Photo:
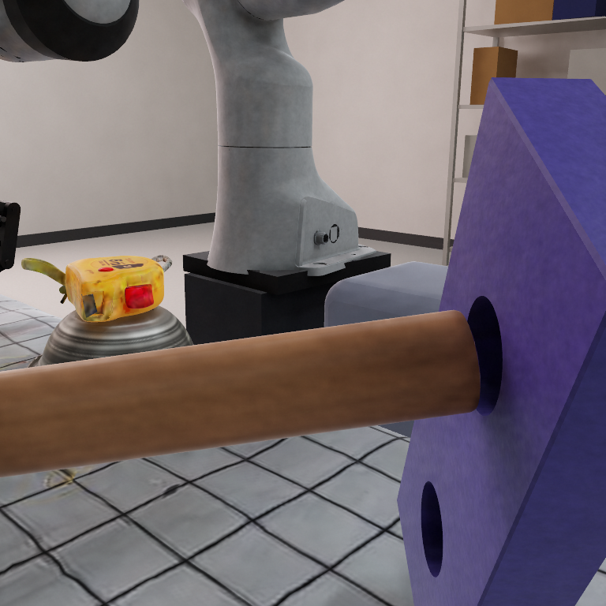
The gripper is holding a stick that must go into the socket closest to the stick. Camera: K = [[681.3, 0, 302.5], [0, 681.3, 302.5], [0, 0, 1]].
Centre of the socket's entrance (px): (481, 355)
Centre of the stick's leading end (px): (466, 360)
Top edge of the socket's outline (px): (480, 296)
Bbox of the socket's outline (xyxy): [464, 296, 502, 416]
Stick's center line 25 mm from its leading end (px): (362, 374)
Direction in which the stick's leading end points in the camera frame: [0.99, -0.13, 0.02]
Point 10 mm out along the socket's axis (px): (440, 355)
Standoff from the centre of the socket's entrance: 4.3 mm
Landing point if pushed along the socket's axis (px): (484, 359)
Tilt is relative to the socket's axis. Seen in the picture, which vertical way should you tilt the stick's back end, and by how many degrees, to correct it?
Up, 7°
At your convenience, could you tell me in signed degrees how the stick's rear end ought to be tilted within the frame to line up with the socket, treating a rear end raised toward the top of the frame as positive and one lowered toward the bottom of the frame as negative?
+7°
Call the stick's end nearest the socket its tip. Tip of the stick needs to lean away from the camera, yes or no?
Yes
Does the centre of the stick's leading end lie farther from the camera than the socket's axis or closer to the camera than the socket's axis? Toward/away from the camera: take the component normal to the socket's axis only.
Closer
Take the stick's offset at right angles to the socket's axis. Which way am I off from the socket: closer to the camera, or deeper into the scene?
Closer to the camera.
